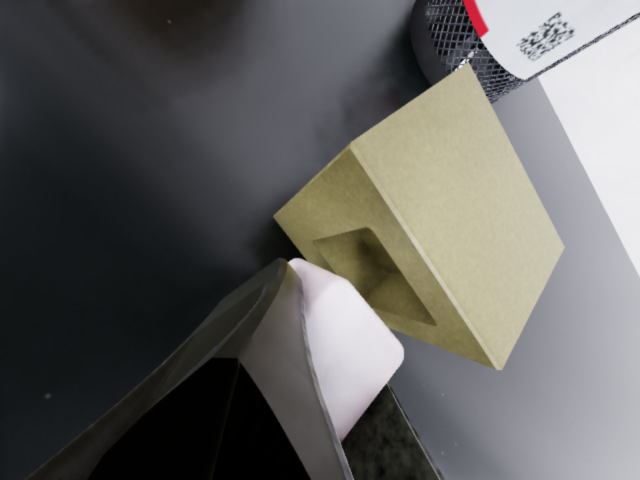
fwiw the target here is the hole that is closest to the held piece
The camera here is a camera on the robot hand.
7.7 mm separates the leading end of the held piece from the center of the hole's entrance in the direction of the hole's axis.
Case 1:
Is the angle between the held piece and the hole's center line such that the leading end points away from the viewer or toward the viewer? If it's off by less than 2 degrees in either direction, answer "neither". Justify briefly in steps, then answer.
Leading end at (344, 295)
10 mm back along its center line: (318, 323)
If it were straight, that would be at (317, 322)
The difference has a component of 0.7 px away from the viewer
At about 0.52 px/mm, that's 0.7 / 0.52 = 1.3 mm
Its rear end leans asin(1.3 / 10) = 7° that way, so its leading end points toward the viewer
Answer: toward
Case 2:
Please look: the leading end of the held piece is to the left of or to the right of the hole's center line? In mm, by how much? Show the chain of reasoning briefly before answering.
Leading end at (344, 295), hole at (362, 275)
Gap along the axis ≈ 7.7 mm
Pushed straight in, it lands at (362, 275)
Its miss has a component of 0.3 px to the right
Scale that way ≈ 3.68 px/mm
Offset = 0.3 / 3.68 = 0.1 mm
Answer: right, 0.1 mm
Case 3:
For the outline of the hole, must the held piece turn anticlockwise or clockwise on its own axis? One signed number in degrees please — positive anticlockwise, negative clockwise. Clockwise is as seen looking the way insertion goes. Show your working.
Across its leading end, its midline runs from (315, 261) to (370, 324)
Matched to the hole, that would run from (313, 261) to (372, 326)
So it's rolled about 6° clockwise
Answer: 6
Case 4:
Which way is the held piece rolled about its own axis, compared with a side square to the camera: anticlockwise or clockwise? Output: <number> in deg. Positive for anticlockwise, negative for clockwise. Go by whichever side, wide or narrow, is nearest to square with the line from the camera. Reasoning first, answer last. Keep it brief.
Across its leading end, its midline runs from (315, 261) to (370, 324)
Square to the camera, that would run from (311, 262) to (381, 330)
So it's rolled about 32° clockwise
Answer: -32
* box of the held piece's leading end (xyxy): [297, 254, 410, 353]
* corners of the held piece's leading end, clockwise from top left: (297, 254), (345, 274), (410, 353), (344, 306)
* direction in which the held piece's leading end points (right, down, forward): [0.70, -0.67, 0.24]
